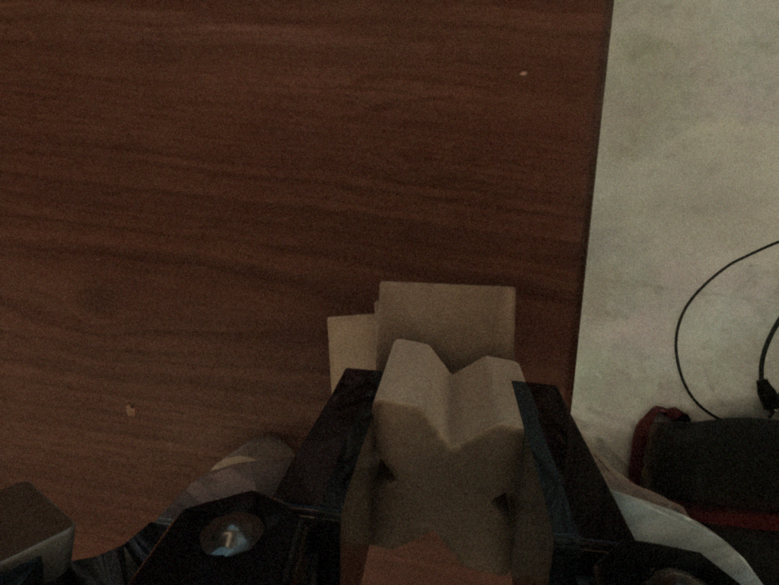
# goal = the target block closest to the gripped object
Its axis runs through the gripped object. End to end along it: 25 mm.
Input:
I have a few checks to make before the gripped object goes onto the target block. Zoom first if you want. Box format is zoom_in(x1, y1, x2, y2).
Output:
zoom_in(210, 115, 680, 585)
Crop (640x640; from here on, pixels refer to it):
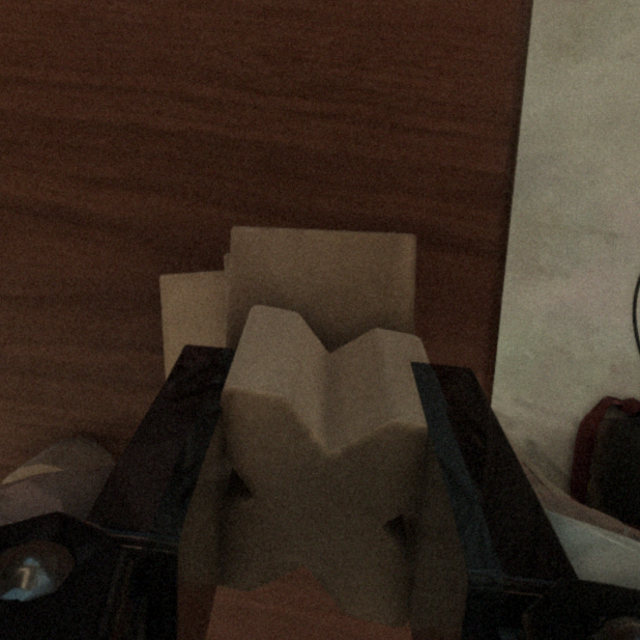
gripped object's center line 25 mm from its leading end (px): [316, 511]
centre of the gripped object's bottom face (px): [320, 397]
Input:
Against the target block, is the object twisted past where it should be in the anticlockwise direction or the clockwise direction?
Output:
clockwise
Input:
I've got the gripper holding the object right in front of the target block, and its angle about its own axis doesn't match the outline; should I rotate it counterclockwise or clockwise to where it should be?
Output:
Rotate it 8° counterclockwise.
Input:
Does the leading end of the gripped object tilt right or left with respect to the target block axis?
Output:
right
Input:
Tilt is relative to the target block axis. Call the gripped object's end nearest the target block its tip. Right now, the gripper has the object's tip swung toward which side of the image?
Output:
Right
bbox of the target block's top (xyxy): [221, 224, 418, 422]
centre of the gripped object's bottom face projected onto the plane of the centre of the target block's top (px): [317, 387]
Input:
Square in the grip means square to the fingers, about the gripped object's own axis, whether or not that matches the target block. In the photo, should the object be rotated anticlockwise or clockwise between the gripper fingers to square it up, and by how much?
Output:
It should be rotated 7° anticlockwise between the fingers.
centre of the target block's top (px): [319, 321]
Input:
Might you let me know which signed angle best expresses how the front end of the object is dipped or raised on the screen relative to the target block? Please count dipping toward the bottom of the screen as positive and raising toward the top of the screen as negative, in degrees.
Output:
-17°
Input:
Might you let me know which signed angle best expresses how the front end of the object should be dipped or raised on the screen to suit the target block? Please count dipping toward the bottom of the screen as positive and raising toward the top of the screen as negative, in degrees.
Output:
+17°
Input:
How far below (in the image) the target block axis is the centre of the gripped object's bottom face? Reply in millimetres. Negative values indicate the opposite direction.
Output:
10
